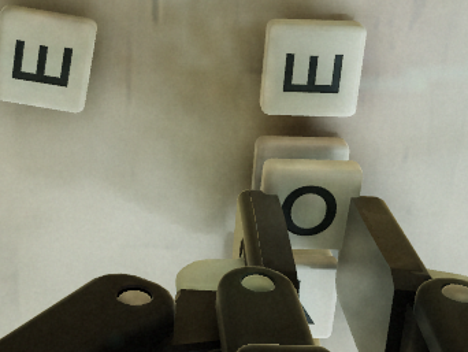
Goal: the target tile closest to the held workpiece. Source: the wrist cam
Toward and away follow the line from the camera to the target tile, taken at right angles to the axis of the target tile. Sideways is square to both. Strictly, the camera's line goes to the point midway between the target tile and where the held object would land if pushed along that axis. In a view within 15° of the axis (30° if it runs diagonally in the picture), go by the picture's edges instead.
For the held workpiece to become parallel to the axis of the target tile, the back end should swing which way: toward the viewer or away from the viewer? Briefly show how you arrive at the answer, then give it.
Leading end at [306, 199]
10 mm back along its center line: [315, 228]
If it were straight, that would be at [315, 223]
The difference has a component of 4.2 px away from the viewer
At about 4.59 px/mm, that's 4.2 / 4.59 = 0.9 mm
Its back end leans asin(0.9 / 10) = 5° that way, so its leading end points toward the viewer
So: Toward

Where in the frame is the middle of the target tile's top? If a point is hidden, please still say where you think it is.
[300, 186]

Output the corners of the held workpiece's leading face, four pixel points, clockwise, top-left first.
[263, 157], [360, 160], [346, 240], [254, 237]

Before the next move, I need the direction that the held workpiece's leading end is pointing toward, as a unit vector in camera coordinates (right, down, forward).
[0.00, -0.47, 0.88]

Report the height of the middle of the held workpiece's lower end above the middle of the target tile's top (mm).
6.2 mm

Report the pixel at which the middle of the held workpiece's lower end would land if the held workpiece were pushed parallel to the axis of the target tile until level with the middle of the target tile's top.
[300, 186]
